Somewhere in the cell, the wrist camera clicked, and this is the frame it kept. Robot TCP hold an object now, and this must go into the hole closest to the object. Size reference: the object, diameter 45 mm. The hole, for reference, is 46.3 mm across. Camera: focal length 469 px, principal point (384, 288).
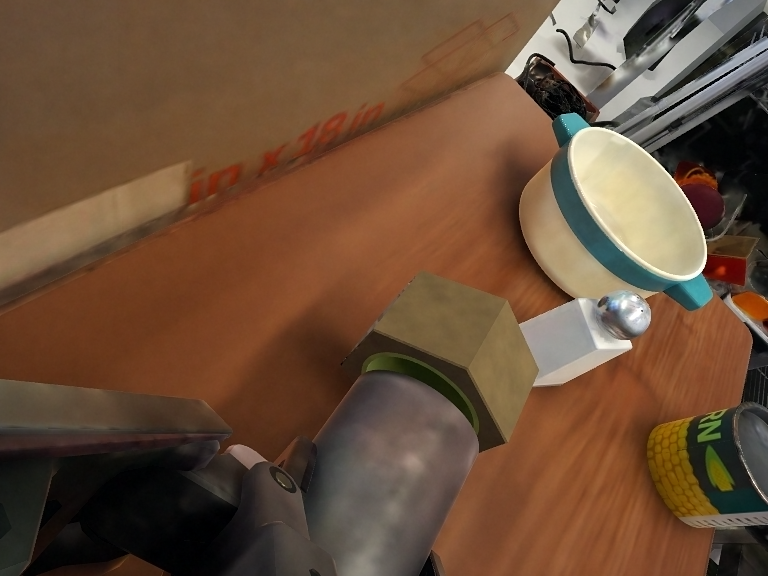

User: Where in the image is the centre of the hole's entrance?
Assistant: (416, 401)

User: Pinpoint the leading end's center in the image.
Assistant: (413, 419)

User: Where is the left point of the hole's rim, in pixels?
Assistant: (366, 368)

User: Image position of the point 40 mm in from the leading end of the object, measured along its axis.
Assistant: (344, 533)

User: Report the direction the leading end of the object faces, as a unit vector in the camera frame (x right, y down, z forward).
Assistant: [0.51, -0.59, 0.62]

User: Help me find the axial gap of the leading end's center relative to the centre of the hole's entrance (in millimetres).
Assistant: 18.4 mm

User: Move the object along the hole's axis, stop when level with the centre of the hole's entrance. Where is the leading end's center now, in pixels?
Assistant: (438, 379)

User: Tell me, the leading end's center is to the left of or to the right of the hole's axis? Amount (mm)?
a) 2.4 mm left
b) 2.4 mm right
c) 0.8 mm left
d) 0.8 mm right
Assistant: b

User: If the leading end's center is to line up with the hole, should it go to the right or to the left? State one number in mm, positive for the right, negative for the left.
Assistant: -2.4

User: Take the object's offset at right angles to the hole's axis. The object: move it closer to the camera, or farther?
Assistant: Farther

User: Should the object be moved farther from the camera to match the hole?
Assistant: Yes
